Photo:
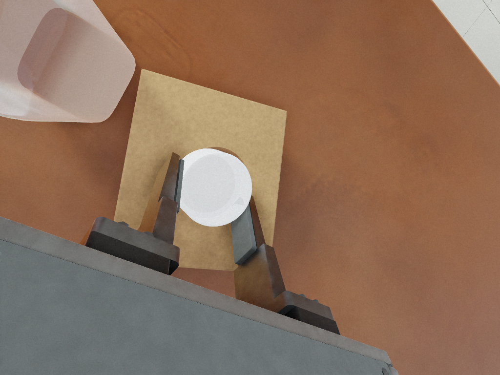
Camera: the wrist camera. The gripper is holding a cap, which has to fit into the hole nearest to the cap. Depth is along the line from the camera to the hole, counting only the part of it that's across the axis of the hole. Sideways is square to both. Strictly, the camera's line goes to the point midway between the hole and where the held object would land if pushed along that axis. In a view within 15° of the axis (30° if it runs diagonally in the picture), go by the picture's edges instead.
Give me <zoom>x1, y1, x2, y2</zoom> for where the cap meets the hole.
<zoom>120, 120, 290, 290</zoom>
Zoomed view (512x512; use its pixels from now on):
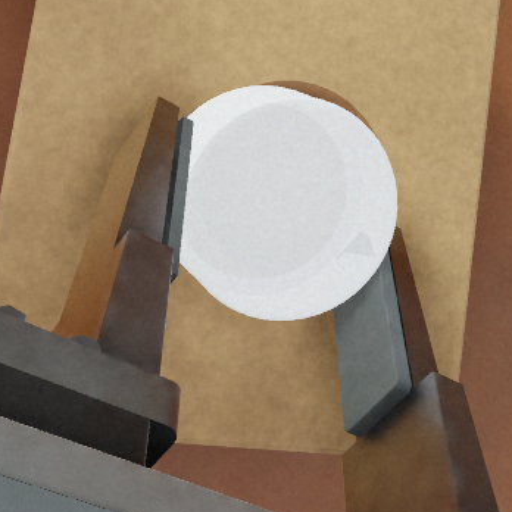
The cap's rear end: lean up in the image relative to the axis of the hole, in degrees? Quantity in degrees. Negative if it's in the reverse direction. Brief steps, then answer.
Leading end at (262, 192)
20 mm back along its center line: (295, 212)
If it were straight, that would be at (292, 180)
The difference has a component of 30.1 px down in the image
At about 5.88 px/mm, that's 30.1 / 5.88 = 5.1 mm
Its rear end leans asin(5.1 / 20) = 15° that way, so its leading end points up in the image
So: -15
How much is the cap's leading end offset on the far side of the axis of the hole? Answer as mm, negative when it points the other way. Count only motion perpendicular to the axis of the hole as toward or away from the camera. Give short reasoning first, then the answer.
Leading end at (262, 192), hole at (295, 179)
Gap along the axis ≈ 10.4 mm
Pushed straight in, it lands at (249, 197)
Its miss has a component of 48.9 px closer to the camera
Scale that way ≈ 4.77 px/mm
Offset = 48.9 / 4.77 = 10.3 mm
So: -10.3
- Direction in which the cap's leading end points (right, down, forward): [-0.40, -0.18, 0.90]
